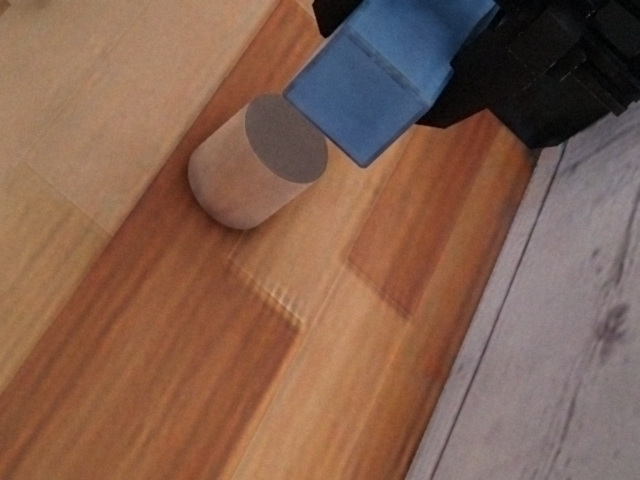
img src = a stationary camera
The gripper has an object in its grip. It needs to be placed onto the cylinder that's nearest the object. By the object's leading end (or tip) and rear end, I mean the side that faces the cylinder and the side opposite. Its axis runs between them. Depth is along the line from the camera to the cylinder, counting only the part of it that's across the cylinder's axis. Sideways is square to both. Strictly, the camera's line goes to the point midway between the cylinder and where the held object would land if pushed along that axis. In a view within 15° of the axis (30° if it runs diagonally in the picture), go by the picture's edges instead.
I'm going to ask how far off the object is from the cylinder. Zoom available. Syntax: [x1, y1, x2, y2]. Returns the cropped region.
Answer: [180, 0, 490, 310]
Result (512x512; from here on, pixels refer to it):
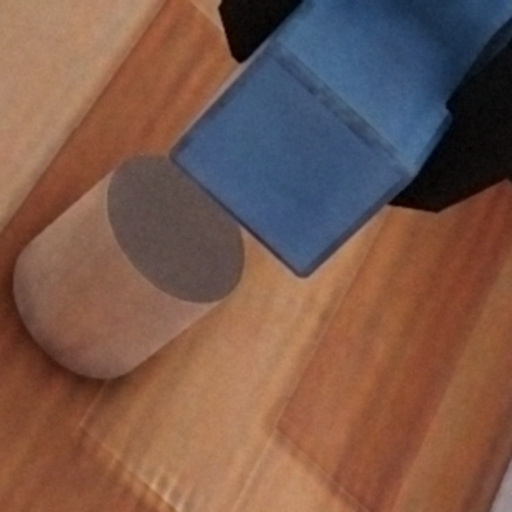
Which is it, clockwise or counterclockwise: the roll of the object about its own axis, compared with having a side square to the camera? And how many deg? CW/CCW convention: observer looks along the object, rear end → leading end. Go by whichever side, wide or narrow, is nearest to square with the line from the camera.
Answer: 5° counterclockwise
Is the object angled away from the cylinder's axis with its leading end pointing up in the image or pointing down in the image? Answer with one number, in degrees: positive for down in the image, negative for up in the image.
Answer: +5
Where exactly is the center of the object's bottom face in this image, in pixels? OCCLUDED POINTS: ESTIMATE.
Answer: (305,124)
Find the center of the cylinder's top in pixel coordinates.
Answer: (177,227)
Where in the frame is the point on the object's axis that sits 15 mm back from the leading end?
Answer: (361,68)
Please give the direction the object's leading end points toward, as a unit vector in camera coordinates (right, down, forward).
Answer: [-0.55, 0.50, 0.67]
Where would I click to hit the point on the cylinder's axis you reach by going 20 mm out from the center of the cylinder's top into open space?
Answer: (249,168)
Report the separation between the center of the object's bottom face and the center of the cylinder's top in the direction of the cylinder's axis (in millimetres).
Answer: 34.7
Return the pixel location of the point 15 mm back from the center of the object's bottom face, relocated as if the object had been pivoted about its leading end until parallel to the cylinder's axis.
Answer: (365,75)
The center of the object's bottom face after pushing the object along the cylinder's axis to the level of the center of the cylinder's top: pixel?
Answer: (178,228)
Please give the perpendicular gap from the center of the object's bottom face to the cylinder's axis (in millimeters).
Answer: 0.3
